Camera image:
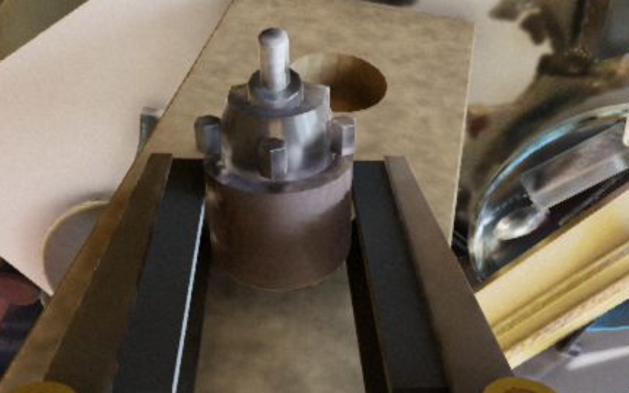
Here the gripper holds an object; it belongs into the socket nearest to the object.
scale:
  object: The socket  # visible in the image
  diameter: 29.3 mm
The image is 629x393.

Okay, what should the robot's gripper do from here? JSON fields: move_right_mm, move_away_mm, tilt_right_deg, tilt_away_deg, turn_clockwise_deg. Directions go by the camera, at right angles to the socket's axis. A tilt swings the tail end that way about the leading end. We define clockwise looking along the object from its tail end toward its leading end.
{"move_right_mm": -0.4, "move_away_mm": 9.0, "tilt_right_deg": 5, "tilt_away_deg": -12, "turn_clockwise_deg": 0}
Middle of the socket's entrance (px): [280, 240]
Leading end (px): [281, 252]
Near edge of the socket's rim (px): [276, 291]
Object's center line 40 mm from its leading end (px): [275, 72]
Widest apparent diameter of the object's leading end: 131 px
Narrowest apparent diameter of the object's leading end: 76 px
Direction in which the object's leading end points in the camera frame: [0.00, 0.83, 0.56]
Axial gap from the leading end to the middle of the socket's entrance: 5.8 mm
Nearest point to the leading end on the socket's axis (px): [281, 222]
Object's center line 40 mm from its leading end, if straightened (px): [293, 95]
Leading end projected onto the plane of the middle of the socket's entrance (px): [280, 270]
